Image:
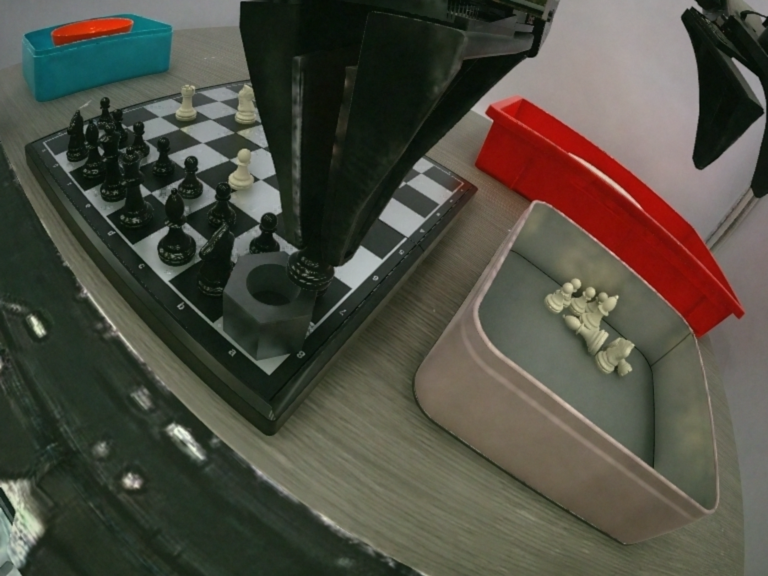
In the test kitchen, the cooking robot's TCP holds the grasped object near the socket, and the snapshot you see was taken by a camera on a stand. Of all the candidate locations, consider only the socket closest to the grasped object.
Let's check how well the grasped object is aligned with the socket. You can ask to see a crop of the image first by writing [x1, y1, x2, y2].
[220, 190, 390, 360]
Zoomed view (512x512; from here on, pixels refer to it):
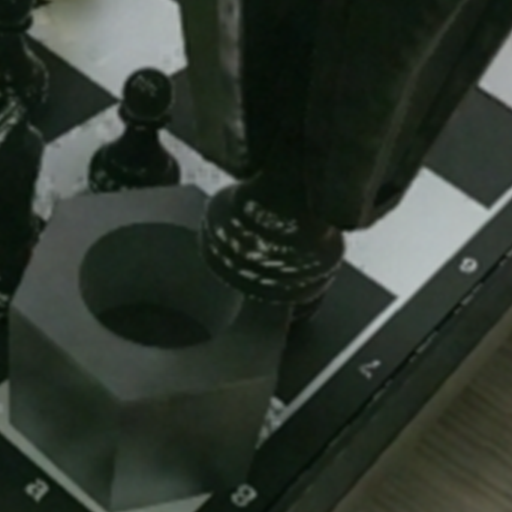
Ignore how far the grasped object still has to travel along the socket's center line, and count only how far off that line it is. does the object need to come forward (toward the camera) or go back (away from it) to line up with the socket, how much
forward, 1.3 mm
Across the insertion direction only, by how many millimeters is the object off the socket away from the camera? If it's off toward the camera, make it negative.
+1.3 mm
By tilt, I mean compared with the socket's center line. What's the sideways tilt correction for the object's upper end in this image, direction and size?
Left, 5°
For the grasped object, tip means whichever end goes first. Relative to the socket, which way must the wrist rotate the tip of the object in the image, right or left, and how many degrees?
Right, 5 degrees
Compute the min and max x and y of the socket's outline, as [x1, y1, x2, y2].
[78, 221, 243, 348]
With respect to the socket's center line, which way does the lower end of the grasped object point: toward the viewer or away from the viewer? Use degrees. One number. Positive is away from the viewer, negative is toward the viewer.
-10
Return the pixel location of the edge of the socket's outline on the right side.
(242, 300)
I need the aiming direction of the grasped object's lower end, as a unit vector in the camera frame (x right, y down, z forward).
[-0.40, 0.75, 0.53]
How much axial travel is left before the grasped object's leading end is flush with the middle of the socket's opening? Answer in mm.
6.9 mm
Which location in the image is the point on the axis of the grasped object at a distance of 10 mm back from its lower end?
(289, 192)
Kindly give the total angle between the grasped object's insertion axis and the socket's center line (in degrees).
11
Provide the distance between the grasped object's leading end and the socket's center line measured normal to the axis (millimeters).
12.0
